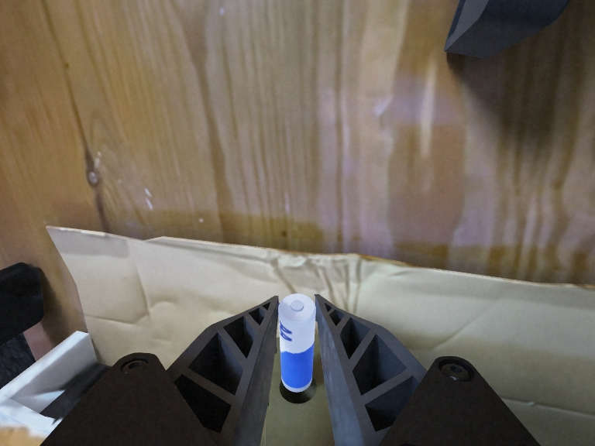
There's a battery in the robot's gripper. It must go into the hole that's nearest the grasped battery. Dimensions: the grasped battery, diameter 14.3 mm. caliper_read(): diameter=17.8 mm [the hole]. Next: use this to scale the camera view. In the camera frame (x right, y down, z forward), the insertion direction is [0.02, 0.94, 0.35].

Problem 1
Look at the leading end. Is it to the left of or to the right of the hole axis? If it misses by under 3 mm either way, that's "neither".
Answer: neither

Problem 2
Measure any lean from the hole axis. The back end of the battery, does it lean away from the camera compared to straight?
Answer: No

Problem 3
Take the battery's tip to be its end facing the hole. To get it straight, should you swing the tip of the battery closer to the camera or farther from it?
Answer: closer

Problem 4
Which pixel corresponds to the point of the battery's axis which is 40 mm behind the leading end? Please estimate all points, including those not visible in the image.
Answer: [297, 322]

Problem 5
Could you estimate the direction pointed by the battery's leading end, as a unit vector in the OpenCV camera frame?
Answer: [0.00, 0.84, 0.55]

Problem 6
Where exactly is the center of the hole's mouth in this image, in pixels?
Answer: [298, 386]

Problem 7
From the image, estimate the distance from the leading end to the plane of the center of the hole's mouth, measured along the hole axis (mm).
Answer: 5.5 mm

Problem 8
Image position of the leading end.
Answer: [296, 377]

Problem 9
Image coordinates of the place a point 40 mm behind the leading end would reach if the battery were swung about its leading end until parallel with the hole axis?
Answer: [295, 306]

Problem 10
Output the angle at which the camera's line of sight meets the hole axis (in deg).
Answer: 41 deg

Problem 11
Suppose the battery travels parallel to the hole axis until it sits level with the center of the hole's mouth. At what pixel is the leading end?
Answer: [297, 386]
